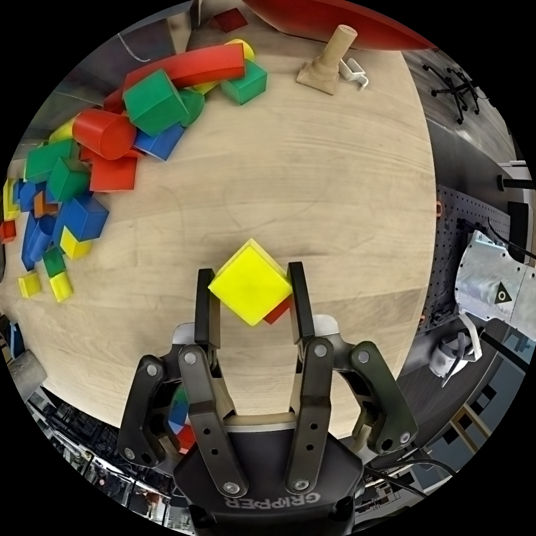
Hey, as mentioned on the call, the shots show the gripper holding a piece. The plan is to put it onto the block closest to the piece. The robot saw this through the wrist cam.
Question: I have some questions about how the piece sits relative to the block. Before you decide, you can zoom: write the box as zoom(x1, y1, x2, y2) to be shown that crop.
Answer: zoom(150, 150, 380, 380)
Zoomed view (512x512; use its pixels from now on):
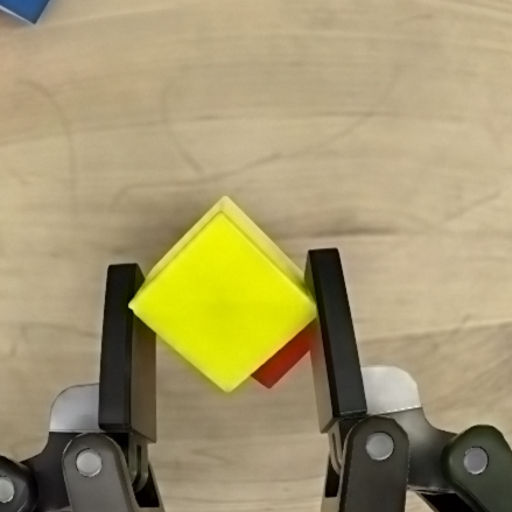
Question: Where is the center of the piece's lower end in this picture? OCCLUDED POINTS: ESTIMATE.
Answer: (227, 270)
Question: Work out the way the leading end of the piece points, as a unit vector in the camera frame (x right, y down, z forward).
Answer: [-0.05, -0.26, 0.96]
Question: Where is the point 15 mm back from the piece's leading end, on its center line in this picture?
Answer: (225, 288)
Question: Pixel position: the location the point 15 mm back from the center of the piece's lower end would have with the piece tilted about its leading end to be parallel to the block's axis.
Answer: (226, 288)
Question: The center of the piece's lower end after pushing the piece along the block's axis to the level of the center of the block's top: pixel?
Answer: (227, 265)
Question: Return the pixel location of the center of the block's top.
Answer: (265, 331)
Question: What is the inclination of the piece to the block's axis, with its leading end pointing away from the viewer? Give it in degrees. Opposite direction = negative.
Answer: 0
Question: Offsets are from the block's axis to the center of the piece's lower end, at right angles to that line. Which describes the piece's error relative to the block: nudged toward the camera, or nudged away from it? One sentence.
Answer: It's nudged toward the camera.
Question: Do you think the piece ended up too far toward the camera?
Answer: Yes
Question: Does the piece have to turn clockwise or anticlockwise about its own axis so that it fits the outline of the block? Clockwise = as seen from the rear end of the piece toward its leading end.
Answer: anticlockwise
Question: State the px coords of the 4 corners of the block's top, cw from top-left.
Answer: (260, 263), (334, 326), (269, 391), (194, 336)
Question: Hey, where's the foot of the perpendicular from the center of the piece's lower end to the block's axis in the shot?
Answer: (266, 339)
